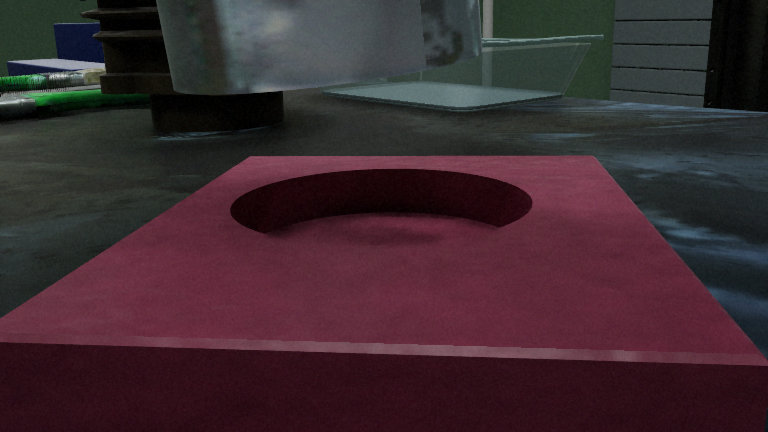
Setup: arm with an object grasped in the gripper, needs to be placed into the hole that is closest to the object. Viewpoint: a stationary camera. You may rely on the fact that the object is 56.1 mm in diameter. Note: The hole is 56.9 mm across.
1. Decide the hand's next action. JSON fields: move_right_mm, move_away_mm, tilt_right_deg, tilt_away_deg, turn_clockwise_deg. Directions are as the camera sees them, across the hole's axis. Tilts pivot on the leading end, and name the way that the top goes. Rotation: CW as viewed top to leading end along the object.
{"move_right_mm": 8.9, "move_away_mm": -1.6, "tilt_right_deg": 5, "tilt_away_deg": 2, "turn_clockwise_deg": 0}
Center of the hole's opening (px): (381, 199)
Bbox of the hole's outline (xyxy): [230, 168, 531, 244]
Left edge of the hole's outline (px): (232, 204)
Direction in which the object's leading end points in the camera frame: [0.11, 0.95, 0.30]

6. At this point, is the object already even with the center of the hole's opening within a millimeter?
No
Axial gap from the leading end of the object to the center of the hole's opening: 25.1 mm
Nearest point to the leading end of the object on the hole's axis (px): (377, 66)
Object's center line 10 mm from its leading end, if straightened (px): (326, 10)
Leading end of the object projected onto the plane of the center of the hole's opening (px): (335, 198)
